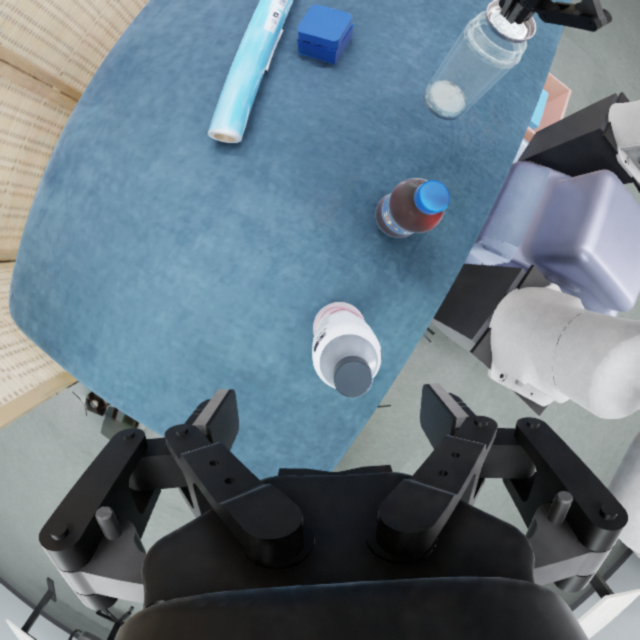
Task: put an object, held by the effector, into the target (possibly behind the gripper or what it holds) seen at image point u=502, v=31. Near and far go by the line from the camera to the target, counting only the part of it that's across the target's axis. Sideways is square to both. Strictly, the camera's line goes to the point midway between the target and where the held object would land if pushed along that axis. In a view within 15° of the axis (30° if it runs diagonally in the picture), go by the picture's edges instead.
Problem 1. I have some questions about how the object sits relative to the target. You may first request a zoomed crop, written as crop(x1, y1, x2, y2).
crop(440, 0, 540, 100)
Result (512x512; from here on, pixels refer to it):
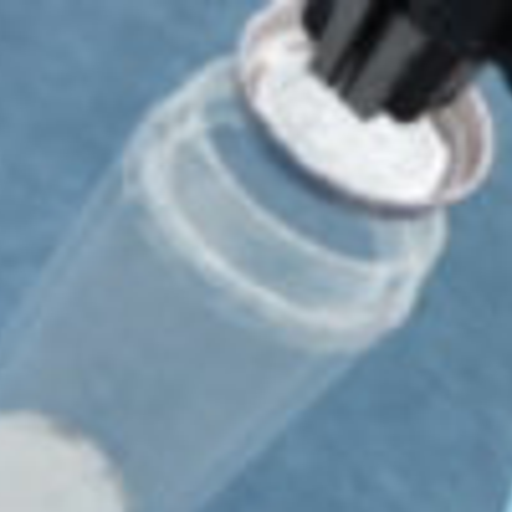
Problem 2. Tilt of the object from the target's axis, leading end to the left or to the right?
right
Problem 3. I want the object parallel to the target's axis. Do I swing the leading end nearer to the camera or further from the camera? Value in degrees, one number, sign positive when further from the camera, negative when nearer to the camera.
-15
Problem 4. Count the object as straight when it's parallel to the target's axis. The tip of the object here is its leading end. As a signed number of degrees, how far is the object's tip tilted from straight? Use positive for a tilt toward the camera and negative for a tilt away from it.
-15°
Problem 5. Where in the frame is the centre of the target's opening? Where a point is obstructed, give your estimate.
[322, 159]
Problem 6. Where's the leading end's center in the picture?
[346, 130]
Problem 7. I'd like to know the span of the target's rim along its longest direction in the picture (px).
265 px
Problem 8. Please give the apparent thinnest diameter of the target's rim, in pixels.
140 px
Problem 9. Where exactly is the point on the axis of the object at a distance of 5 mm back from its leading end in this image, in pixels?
[353, 119]
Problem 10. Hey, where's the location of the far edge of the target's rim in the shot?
[366, 108]
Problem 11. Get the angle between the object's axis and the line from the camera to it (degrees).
38 degrees
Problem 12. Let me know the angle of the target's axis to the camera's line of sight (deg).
51 degrees
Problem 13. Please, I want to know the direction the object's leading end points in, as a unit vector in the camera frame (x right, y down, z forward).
[0.21, -0.33, 0.92]
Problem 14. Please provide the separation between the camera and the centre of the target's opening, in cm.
39.5 cm
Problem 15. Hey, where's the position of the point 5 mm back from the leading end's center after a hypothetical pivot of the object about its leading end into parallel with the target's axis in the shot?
[357, 117]
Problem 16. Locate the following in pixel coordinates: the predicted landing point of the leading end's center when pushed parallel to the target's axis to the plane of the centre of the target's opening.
[326, 153]
